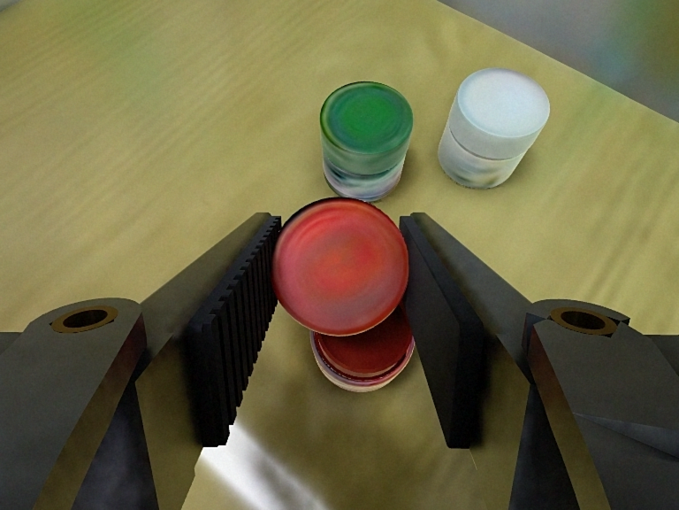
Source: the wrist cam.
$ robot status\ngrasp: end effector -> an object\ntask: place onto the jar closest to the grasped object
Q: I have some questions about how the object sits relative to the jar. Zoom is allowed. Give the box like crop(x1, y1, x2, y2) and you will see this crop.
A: crop(260, 160, 510, 410)
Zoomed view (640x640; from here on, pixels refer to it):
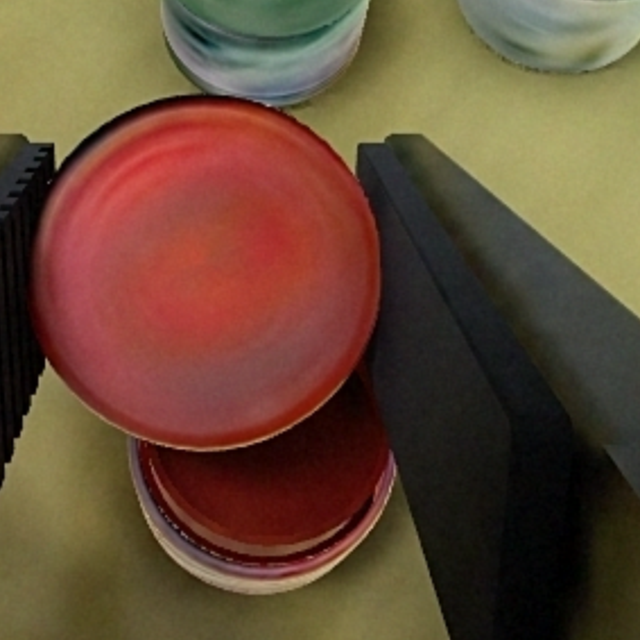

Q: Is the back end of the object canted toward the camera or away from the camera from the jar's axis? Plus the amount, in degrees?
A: Toward, 13 degrees

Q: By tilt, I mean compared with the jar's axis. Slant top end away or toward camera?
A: away

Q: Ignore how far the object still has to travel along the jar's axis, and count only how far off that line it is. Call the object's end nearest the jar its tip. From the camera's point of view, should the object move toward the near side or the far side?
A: Toward the near side.

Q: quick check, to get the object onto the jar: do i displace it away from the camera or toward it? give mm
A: toward the camera, 9.4 mm
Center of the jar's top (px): x=267, y=417
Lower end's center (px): x=204, y=283
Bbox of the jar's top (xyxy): [144, 300, 392, 545]
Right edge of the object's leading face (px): x=368, y=300

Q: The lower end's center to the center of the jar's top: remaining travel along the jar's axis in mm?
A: Unclear from nearly end-on: about 4 to 17 mm. A look from the side would settle it.
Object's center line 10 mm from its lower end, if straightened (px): x=204, y=244
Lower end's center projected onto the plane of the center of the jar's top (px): x=204, y=330
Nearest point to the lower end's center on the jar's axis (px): x=276, y=379
